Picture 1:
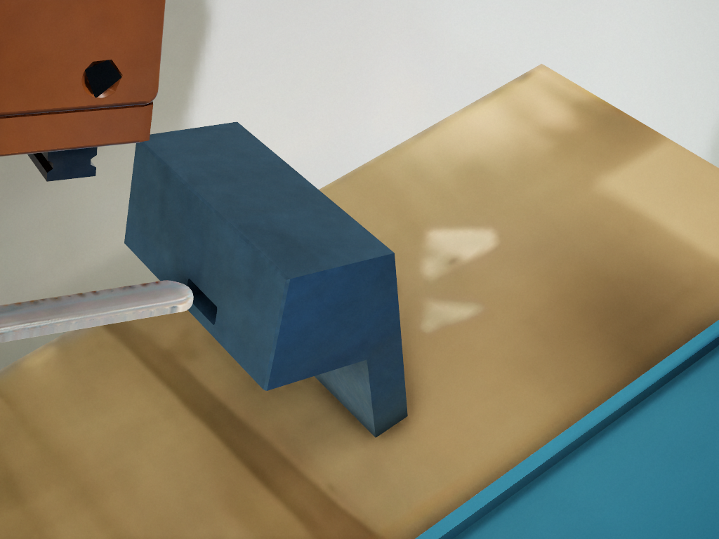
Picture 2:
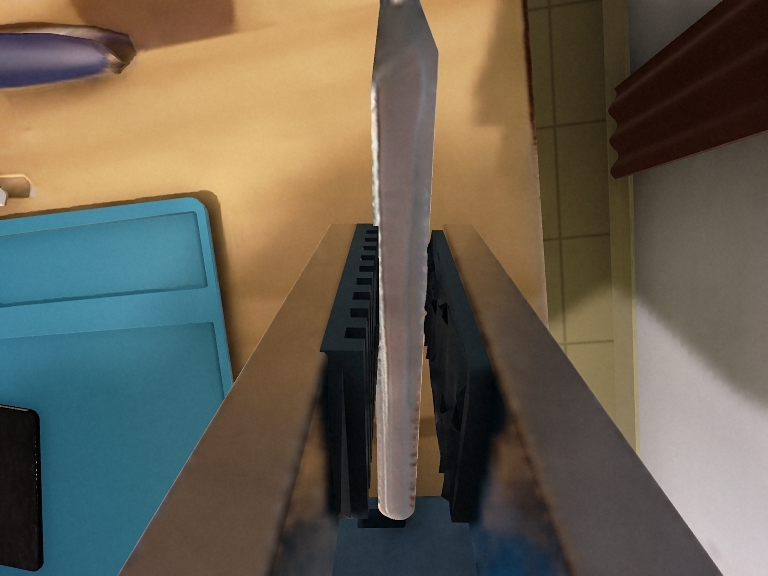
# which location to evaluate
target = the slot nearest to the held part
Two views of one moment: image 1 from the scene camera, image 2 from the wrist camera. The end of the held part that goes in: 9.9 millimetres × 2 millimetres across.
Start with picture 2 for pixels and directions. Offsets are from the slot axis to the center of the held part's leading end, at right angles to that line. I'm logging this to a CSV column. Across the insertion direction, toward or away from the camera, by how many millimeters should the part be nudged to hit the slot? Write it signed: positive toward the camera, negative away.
-0.8

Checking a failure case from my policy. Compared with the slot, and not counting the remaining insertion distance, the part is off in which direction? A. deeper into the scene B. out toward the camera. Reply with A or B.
B

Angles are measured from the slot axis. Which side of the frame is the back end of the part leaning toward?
Right

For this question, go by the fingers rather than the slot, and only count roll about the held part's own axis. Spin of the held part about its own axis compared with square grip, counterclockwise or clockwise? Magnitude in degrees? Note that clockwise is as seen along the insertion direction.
clockwise, 10 degrees

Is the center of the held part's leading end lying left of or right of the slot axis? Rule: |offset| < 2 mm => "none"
right

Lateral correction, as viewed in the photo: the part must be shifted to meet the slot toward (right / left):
Left

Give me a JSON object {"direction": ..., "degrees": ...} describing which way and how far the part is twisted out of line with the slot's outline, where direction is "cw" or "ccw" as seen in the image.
{"direction": "cw", "degrees": 8}

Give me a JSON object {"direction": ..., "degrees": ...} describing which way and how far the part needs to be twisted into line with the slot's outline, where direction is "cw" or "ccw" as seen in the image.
{"direction": "ccw", "degrees": 8}

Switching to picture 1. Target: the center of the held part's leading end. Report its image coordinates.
[191, 294]

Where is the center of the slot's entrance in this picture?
[201, 301]

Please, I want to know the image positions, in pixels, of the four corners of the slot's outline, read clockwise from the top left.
[188, 277], [217, 307], [214, 326], [185, 295]

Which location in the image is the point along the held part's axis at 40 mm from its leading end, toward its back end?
[28, 320]

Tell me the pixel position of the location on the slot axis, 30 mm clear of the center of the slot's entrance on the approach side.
[87, 329]

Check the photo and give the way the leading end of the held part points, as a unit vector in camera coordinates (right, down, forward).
[0.84, -0.14, 0.52]

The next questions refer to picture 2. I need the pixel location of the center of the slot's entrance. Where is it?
[381, 518]

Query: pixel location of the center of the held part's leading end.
[394, 516]

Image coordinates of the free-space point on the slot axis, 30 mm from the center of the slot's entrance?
[365, 440]

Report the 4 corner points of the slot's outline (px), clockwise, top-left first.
[359, 509], [405, 508], [405, 527], [356, 528]

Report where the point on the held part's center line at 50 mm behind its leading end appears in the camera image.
[397, 371]

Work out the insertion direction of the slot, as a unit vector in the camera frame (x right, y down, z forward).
[0.13, 0.88, 0.45]

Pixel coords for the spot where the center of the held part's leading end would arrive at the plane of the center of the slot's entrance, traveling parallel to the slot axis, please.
[395, 517]

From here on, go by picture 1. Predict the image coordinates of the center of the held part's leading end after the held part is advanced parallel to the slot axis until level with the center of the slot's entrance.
[193, 293]
